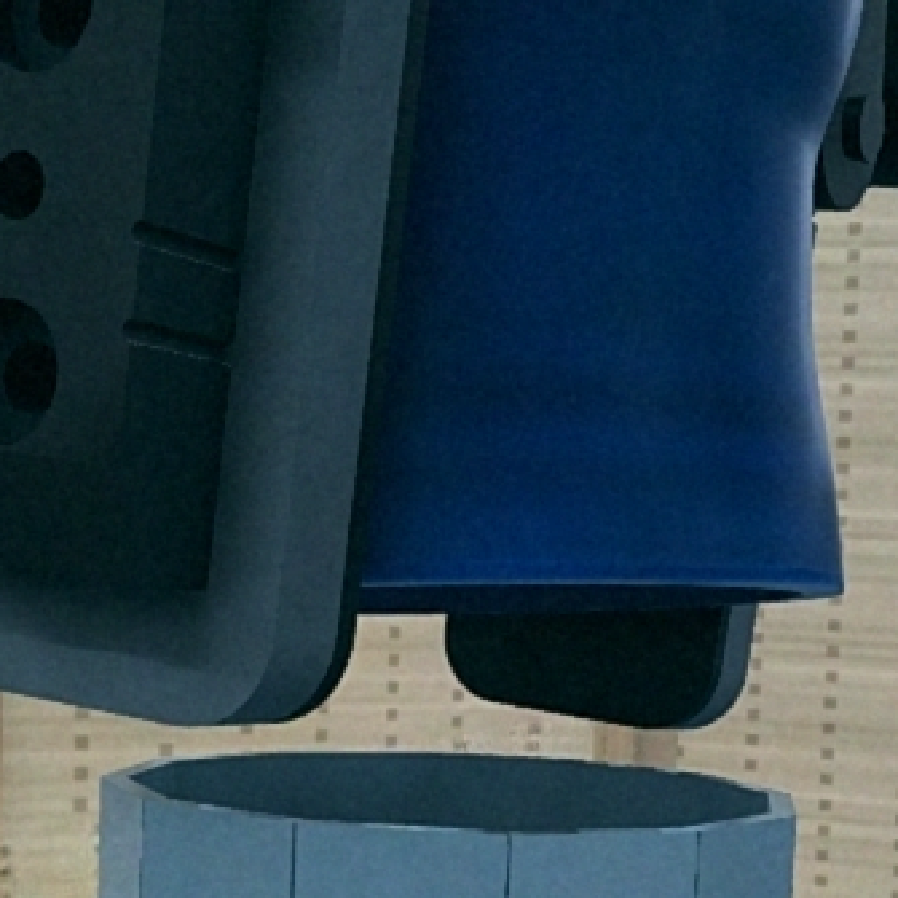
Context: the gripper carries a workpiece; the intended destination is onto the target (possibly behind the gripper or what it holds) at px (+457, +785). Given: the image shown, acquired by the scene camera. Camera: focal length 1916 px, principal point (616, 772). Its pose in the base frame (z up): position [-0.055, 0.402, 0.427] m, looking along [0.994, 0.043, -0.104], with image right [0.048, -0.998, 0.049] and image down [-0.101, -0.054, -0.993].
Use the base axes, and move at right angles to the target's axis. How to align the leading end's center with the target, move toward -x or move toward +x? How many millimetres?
-x, 5 mm
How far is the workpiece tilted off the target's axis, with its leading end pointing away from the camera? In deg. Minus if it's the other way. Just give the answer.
-3
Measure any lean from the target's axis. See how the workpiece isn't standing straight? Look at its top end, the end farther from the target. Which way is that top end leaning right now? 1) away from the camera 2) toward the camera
1
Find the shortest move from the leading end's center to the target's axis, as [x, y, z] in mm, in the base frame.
[-4.9, -1.1, 0.0]
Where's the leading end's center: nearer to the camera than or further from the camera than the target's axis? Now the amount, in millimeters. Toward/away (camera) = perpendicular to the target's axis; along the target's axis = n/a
further, 5 mm
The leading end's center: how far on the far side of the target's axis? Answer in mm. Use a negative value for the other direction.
+5
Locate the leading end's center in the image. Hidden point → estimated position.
(457, 602)
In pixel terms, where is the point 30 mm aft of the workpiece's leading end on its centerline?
(446, 102)
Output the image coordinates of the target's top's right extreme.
(798, 798)
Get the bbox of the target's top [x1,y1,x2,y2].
[108, 749, 796, 833]
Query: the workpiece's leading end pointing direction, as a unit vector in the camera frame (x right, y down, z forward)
[0.02, 1.00, 0.05]
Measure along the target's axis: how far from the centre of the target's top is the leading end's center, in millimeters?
11 mm
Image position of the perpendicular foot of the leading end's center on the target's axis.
(465, 604)
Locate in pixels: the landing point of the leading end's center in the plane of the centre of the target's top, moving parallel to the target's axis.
(450, 775)
